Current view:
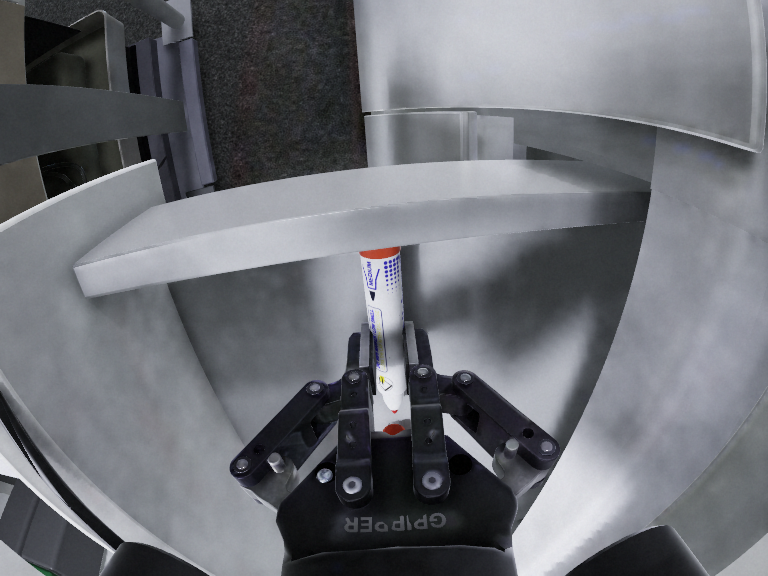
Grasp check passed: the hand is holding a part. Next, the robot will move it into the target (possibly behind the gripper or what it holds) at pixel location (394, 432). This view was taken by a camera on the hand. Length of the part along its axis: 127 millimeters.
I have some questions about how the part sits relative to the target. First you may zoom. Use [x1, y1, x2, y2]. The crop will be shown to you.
[350, 370, 450, 470]
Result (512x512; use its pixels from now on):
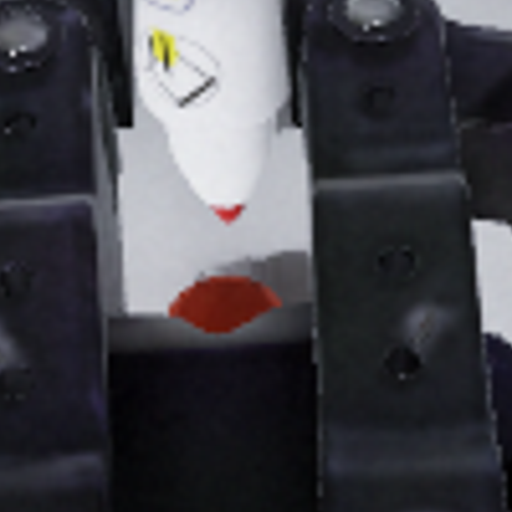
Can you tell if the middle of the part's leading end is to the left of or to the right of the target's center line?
right
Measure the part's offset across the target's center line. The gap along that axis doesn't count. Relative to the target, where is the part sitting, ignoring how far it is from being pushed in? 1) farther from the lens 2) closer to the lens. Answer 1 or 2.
2
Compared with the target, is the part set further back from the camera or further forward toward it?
Further forward
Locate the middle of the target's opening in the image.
[225, 320]
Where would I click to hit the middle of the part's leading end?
[229, 221]
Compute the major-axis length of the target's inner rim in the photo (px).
102 px
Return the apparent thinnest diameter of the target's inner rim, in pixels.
80 px
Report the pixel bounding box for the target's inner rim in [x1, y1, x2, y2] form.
[174, 281, 276, 360]
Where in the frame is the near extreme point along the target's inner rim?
[228, 361]
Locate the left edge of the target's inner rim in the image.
[174, 324]
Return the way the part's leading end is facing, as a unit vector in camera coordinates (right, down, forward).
[0.08, 0.86, 0.50]
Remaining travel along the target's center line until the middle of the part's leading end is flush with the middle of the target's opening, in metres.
0.0257 m
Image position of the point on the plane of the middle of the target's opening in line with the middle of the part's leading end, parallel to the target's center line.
[238, 332]
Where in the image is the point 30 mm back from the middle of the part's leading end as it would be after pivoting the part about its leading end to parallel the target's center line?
[217, 65]
